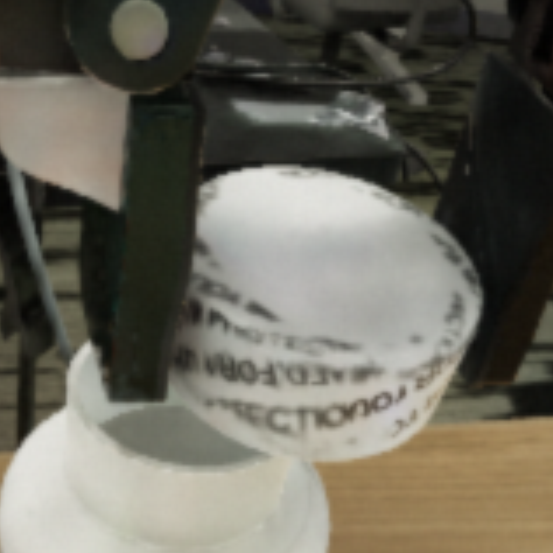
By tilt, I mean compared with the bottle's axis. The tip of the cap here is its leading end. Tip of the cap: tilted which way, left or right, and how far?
3° to the left
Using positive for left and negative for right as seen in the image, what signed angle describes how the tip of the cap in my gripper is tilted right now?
3°
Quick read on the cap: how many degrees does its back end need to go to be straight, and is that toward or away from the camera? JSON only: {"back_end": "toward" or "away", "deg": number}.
{"back_end": "away", "deg": 5}
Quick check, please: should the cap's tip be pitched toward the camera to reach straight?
Yes
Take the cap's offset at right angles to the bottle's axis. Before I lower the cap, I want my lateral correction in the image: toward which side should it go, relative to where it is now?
The left.
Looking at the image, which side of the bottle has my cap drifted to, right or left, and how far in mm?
Right, 12.7 mm
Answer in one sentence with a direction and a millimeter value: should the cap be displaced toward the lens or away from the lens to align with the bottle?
It should be displaced 6.1 mm toward the lens.
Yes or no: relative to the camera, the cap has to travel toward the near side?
Yes
